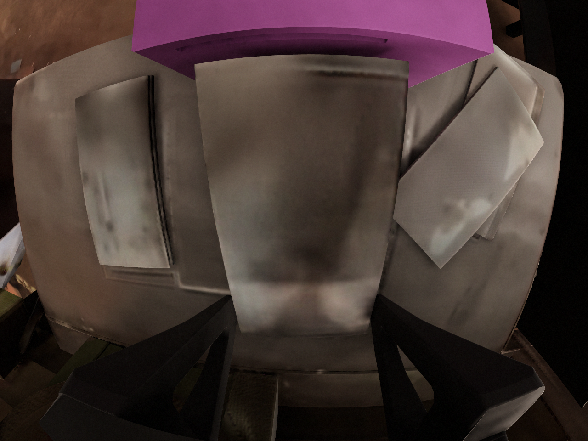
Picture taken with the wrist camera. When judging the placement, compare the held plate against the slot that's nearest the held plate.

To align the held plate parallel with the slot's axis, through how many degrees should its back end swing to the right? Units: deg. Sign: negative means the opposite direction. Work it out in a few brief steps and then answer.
Leading end at [301, 55]
50 mm back along its center line: [303, 216]
If it were straight, that would be at [303, 231]
The difference has a component of 1.6 px to the right
At about 3.24 px/mm, that's 1.6 / 3.24 = 0.5 mm
Its back end leans asin(0.5 / 50) = 1° that way, so its leading end points to the left
Answer: -1
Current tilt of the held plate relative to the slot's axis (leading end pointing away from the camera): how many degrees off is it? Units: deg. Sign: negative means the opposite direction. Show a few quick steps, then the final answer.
If it were straight, the held plate would be seen about 72° from end-on
It's seen about 85° from end-on
Its back end leans 85 - 72 = 13° further from the camera, so its leading end points nearer to the camera
Answer: -13
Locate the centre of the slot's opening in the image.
[278, 36]
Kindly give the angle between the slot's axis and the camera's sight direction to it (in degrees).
68 deg
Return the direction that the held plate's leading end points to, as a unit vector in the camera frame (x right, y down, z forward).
[-0.02, -0.86, -0.50]
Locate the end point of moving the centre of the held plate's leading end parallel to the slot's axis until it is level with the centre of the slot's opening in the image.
[301, 34]
